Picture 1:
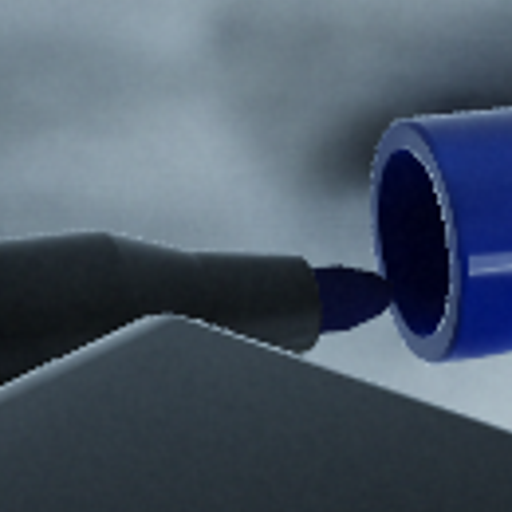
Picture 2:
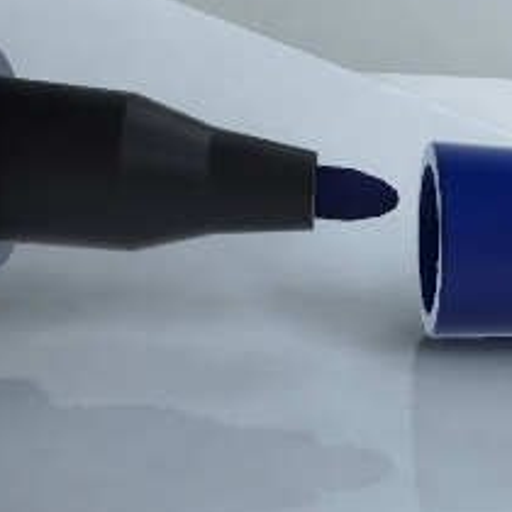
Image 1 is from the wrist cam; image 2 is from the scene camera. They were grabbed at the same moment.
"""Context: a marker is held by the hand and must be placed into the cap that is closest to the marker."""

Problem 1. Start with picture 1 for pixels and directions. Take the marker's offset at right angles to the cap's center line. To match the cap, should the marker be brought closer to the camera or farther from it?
Farther
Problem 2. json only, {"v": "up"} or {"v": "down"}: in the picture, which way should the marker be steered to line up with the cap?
{"v": "up"}
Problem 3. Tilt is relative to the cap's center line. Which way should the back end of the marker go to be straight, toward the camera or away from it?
Away from the camera, by 4.9°.
